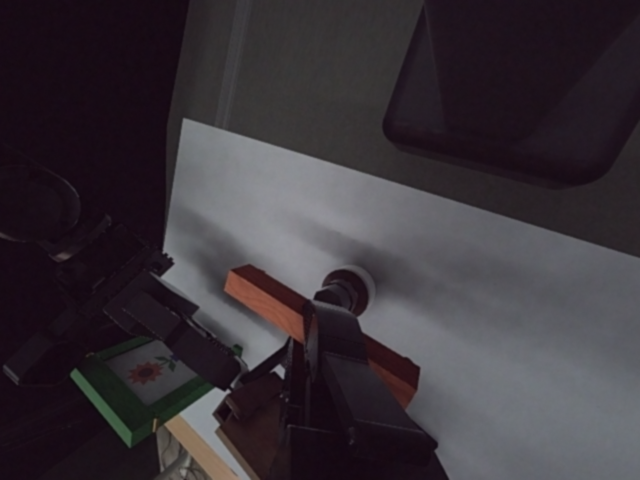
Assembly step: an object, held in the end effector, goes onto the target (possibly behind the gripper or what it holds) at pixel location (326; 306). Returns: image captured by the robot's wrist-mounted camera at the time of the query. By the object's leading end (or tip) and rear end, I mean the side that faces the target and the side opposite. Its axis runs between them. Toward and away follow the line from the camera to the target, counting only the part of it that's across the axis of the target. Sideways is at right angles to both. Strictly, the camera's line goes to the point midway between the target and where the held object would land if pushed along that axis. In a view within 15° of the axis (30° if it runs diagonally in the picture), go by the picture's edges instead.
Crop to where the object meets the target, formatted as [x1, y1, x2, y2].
[210, 210, 460, 460]
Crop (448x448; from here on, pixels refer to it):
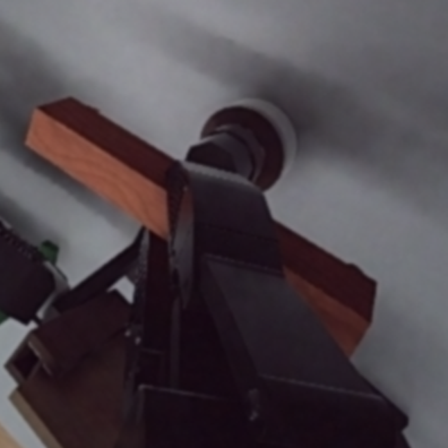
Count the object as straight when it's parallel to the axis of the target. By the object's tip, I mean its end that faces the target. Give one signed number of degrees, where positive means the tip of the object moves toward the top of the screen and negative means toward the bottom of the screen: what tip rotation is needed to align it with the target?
-3
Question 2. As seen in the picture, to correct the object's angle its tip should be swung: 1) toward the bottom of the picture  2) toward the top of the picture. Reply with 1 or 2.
1
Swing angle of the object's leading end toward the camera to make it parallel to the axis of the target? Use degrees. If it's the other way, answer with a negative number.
+1
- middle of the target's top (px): [209, 172]
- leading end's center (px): [211, 181]
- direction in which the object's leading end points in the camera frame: [0.43, -0.13, 0.89]
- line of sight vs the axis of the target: 33 deg
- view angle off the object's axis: 33 deg
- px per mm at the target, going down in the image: 2.1
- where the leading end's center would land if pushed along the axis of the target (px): [217, 177]
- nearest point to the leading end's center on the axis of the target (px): [203, 176]
